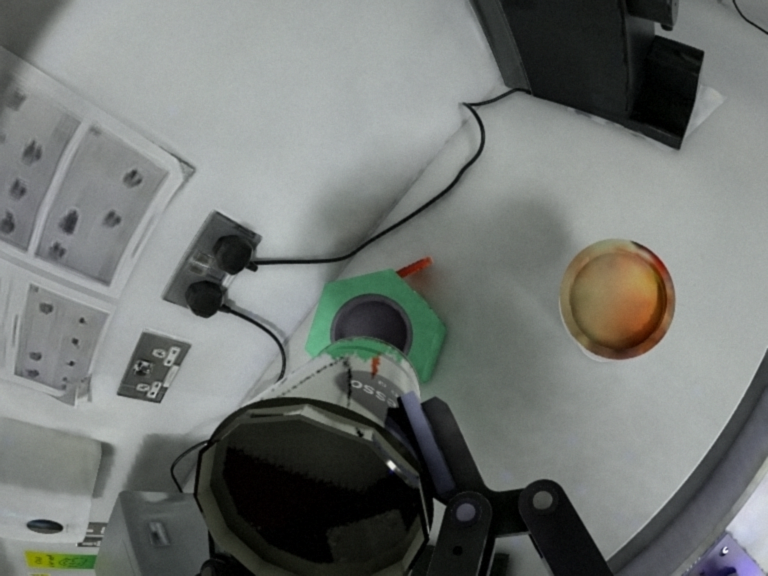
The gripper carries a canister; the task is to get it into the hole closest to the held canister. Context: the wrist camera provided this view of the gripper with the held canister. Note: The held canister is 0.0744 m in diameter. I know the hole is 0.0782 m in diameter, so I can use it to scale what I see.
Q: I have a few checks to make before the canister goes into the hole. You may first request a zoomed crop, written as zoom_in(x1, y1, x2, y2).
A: zoom_in(140, 246, 470, 576)
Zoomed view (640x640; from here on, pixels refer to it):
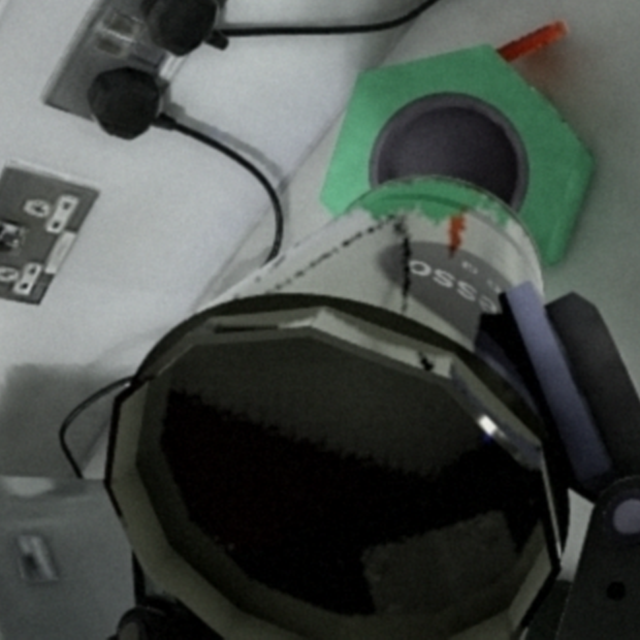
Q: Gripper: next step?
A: Tilt the canister's tail end 2 deg right and 6 deg up in the image, pivoting on its leading end. Move the canister 4 mm left and 34 mm up in the image. Then guide it straight in.
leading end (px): (429, 286)
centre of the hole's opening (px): (448, 172)
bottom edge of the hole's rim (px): (448, 243)
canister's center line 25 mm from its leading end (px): (418, 311)
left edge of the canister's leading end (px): (319, 281)
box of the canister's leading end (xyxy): [319, 174, 544, 387]
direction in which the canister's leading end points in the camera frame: [0.06, 0.01, 1.00]
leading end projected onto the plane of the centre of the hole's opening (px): (455, 234)
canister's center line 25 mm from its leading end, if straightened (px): (421, 303)
